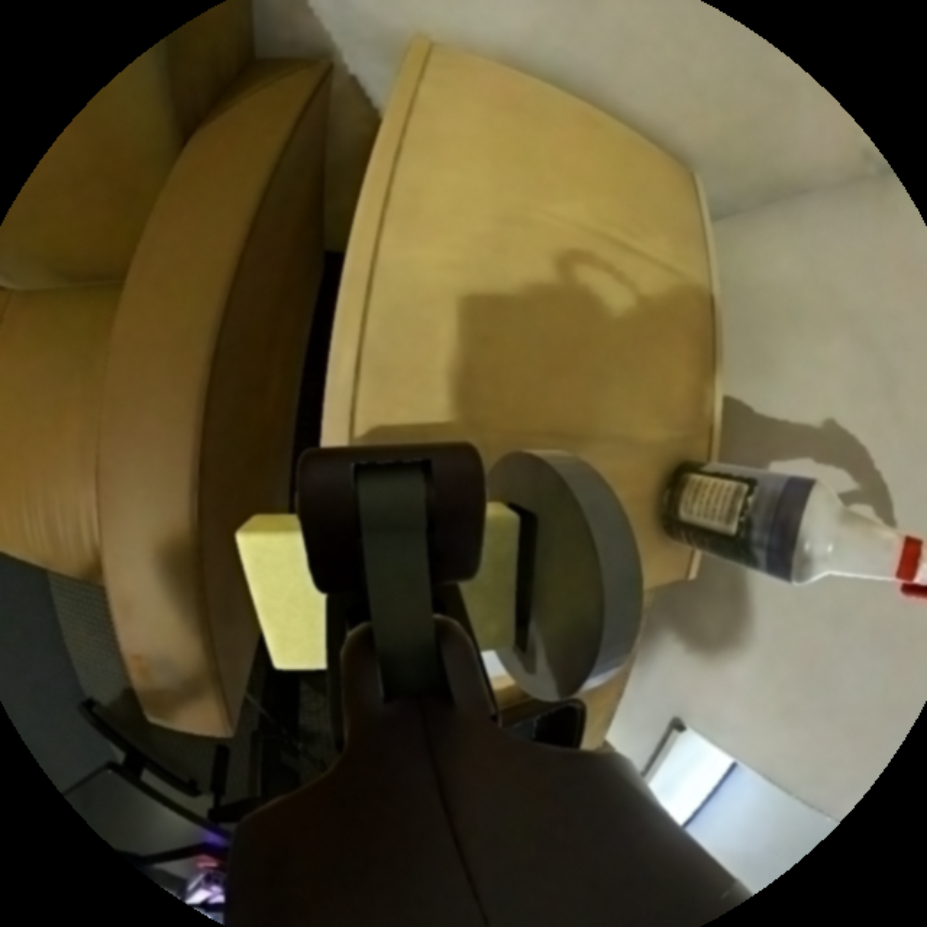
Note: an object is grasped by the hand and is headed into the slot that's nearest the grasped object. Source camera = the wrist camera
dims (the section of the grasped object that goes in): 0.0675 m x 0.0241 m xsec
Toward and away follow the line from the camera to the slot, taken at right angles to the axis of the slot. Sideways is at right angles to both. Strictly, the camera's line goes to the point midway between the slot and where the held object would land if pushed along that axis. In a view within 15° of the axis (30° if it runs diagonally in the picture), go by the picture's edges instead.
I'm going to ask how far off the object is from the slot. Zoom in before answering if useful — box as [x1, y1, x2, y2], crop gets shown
[210, 300, 730, 820]
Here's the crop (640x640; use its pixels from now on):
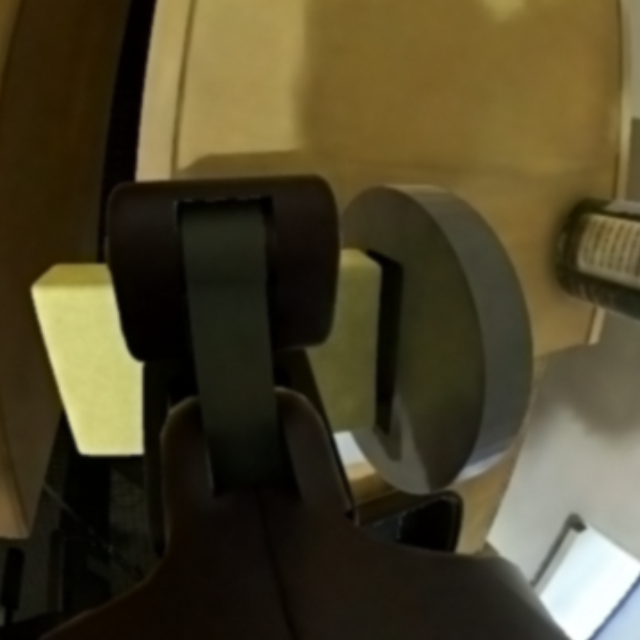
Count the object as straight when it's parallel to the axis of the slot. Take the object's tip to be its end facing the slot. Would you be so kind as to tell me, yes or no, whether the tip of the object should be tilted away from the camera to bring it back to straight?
Yes
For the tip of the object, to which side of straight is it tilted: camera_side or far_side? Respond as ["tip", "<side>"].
["tip", "camera_side"]
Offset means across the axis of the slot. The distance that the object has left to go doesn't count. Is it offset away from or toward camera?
Toward
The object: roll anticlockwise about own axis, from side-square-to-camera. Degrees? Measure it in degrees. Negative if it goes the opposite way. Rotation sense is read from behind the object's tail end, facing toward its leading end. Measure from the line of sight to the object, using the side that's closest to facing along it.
-29
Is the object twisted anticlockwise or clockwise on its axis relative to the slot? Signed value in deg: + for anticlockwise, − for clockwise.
-1
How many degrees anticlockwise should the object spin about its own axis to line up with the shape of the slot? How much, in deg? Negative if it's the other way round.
1
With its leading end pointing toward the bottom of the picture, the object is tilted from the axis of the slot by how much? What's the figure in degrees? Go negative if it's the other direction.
1
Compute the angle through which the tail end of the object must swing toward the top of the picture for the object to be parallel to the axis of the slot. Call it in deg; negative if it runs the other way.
-1
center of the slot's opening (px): (378, 344)
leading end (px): (369, 340)
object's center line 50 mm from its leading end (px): (235, 357)
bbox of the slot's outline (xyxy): [357, 247, 403, 437]
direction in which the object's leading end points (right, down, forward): [0.97, -0.05, 0.25]
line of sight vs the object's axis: 70°
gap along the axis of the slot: 4.8 mm
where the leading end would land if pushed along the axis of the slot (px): (380, 338)
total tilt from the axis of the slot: 6°
